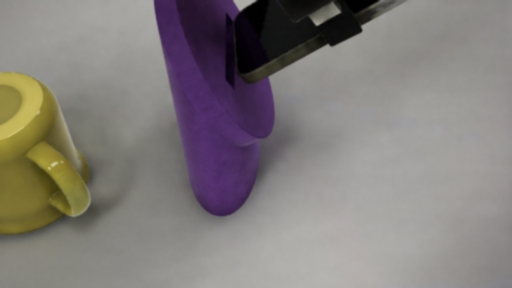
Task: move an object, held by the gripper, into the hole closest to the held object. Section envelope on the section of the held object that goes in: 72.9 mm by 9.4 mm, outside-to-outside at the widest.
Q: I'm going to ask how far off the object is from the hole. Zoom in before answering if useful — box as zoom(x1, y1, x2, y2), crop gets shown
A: zoom(190, 0, 330, 140)
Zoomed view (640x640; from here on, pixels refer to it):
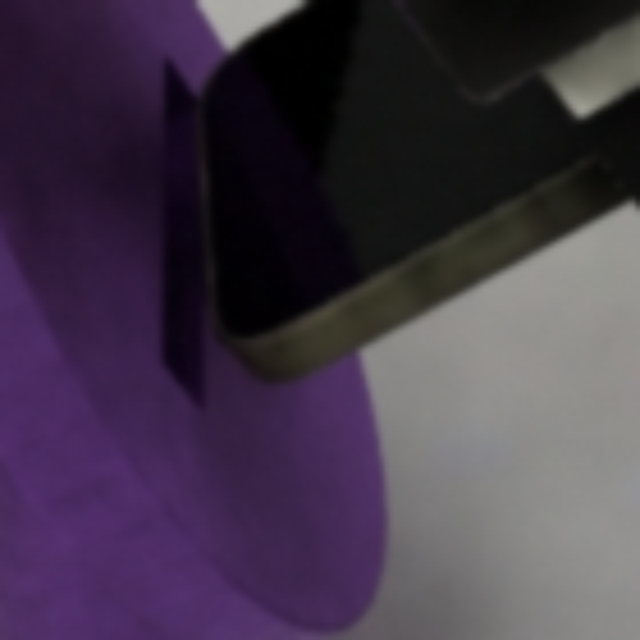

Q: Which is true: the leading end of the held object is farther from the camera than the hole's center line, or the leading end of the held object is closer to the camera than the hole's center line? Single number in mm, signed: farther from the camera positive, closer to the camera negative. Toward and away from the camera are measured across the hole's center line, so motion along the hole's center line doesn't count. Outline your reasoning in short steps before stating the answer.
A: Leading end at [216, 233], hole at [183, 225]
Gap along the axis ≈ 5.6 mm
Pushed straight in, it lands at [184, 248]
Its miss has a component of 8.9 px closer to the camera
Scale that way ≈ 2.13 px/mm
Offset = 8.9 / 2.13 = 4.2 mm
So: -4.2

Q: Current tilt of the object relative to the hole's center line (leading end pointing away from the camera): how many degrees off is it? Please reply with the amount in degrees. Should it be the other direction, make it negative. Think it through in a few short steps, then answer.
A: If it were straight, the object would be seen about 72° from end-on
It's seen about 71° from end-on
Its rear end leans 72 - 71 = 1° closer to the camera, so its leading end points farther from the camera
So: +1

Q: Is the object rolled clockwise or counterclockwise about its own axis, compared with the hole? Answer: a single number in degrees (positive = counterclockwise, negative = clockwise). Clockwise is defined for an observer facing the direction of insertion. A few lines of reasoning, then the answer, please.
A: Across its leading end, its midline runs from [198, 213] to [234, 252]
Matched to the hole, that would run from [198, 212] to [234, 253]
So it's rolled about 1° counterclockwise
So: +1

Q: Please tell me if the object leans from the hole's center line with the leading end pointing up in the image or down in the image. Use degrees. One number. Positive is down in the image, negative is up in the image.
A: +4

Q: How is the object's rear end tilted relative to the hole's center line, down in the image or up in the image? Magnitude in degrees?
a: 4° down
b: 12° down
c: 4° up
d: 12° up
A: c

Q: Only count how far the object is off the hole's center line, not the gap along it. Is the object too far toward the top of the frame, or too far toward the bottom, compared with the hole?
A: Too far toward the bottom

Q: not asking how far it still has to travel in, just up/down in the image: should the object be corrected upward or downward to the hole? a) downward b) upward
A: b

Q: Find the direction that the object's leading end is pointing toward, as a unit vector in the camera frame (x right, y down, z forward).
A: [-0.83, 0.42, 0.36]

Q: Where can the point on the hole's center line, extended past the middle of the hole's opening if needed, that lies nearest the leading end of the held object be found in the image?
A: [215, 209]
